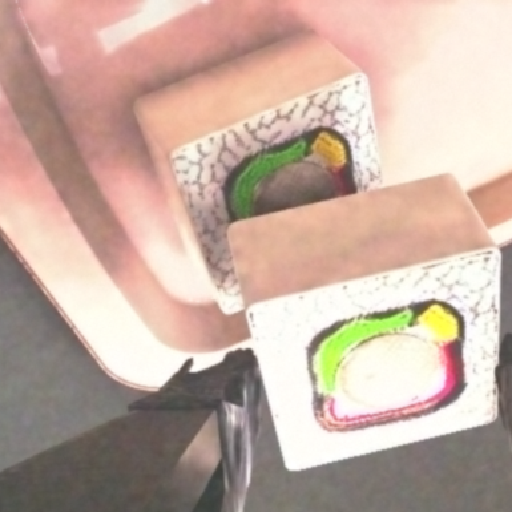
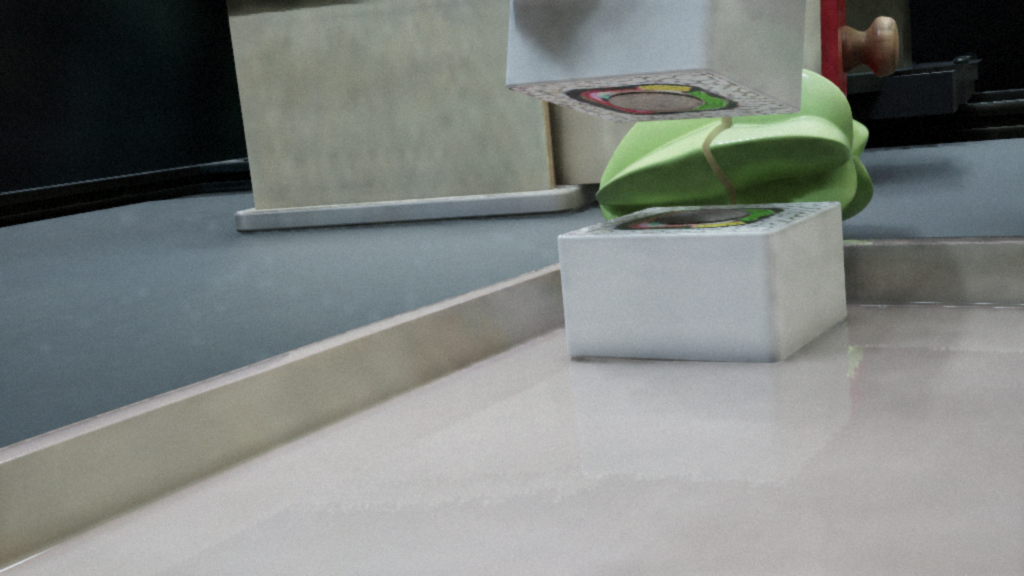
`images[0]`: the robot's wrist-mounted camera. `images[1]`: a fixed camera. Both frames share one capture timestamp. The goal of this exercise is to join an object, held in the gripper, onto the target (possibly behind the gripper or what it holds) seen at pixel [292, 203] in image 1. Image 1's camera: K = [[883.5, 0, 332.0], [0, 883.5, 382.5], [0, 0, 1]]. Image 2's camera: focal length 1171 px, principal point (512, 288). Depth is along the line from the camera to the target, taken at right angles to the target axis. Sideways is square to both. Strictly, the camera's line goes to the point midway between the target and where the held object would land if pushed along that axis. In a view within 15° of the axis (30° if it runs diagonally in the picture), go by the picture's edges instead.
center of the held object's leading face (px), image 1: (353, 286)
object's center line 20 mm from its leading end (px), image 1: (383, 366)
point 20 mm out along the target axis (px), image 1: (342, 263)
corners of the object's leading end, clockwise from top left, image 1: (223, 220), (455, 167), (459, 341), (266, 388)
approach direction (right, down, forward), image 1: [-0.44, -0.62, 0.65]
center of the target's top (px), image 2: (702, 215)
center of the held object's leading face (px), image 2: (655, 103)
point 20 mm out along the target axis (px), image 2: (693, 95)
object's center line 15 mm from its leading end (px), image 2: (659, 14)
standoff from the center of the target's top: 19 mm
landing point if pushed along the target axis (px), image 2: (663, 217)
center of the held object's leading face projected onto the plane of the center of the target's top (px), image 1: (306, 229)
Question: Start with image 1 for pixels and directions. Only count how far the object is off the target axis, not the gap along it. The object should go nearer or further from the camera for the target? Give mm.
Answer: Nearer, 7 mm.
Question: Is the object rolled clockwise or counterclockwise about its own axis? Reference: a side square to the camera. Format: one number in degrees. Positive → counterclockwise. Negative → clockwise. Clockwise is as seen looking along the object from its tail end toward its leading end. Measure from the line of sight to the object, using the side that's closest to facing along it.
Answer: -10
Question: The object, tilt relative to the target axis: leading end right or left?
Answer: right
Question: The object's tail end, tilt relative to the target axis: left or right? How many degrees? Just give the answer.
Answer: left, 12 deg
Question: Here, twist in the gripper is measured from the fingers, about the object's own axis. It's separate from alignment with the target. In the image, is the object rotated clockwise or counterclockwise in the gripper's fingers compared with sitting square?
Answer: counterclockwise
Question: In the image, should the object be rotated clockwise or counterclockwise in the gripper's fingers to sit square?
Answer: clockwise
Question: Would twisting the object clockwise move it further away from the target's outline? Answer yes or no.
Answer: Yes
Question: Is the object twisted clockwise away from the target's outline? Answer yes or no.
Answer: Yes
